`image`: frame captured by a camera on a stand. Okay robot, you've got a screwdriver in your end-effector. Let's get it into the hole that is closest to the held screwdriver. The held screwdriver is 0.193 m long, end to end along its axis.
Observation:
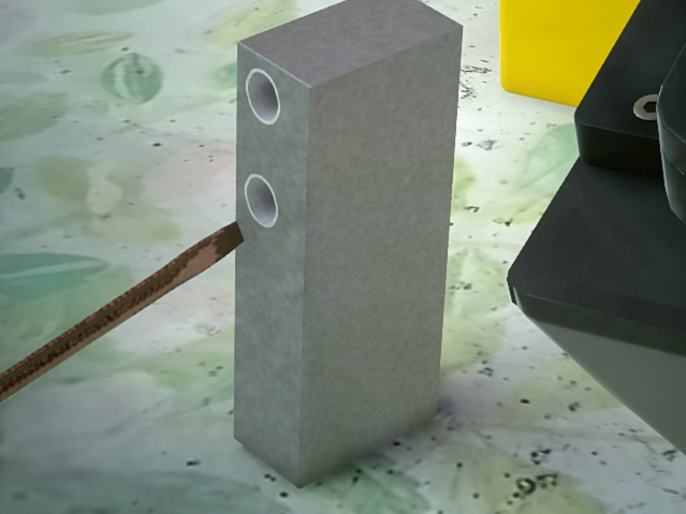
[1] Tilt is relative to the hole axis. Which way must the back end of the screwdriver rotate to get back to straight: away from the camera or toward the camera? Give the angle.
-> Toward the camera, 8.4°

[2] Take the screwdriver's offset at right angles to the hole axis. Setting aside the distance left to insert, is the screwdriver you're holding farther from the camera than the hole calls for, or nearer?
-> Farther

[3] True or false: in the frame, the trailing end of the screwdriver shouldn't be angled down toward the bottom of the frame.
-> True

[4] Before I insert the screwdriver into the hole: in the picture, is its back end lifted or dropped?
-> Dropped

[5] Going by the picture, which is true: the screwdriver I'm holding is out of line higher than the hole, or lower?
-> lower
